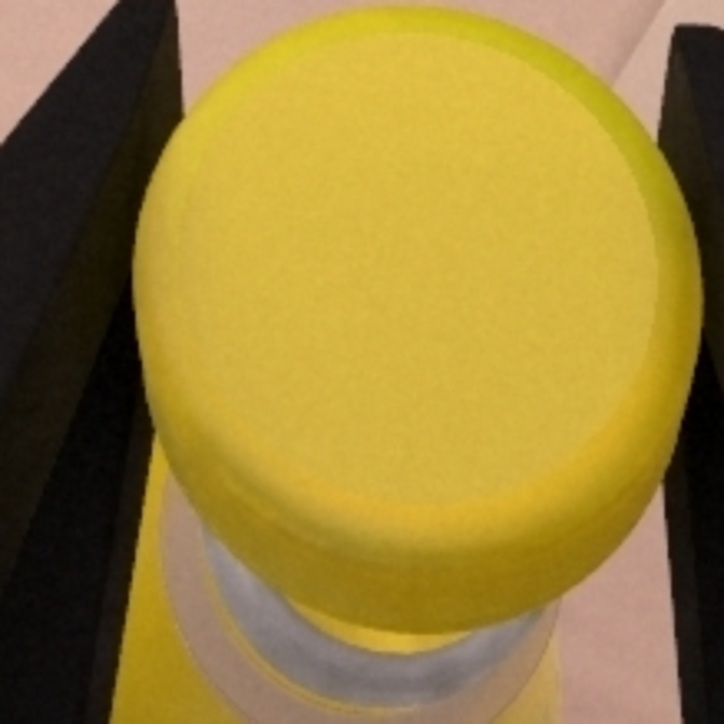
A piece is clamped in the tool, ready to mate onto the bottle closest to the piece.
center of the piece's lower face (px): (409, 349)
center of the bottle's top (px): (387, 489)
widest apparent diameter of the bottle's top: 368 px
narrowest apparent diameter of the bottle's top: 334 px
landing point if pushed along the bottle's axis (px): (343, 484)
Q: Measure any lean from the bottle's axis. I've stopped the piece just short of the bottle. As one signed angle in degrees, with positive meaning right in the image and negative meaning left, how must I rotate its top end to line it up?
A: 7°
